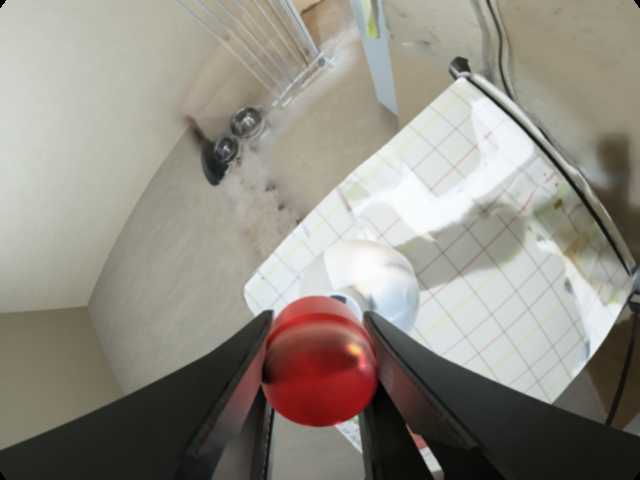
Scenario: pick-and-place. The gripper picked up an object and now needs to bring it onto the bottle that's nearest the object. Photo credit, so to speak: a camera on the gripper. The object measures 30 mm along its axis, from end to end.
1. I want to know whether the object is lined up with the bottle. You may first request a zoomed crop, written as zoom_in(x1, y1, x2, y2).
zoom_in(170, 150, 410, 390)
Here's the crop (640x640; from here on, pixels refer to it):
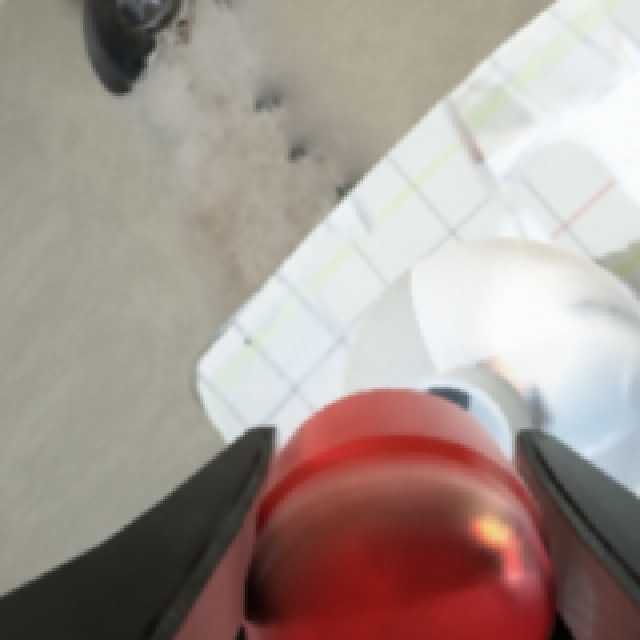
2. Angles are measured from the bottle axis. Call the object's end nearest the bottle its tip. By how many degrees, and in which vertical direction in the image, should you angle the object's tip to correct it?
2.9° down
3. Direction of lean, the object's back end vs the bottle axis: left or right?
Right
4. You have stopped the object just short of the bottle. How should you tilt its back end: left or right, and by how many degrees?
Left, 22.2°
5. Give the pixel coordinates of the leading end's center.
(391, 501)
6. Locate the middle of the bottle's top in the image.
(443, 446)
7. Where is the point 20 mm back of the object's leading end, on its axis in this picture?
(398, 576)
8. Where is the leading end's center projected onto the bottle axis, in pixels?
(367, 501)
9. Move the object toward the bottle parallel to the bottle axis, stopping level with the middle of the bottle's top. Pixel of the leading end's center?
(462, 445)
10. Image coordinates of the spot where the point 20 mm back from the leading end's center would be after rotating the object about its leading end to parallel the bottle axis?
(315, 560)
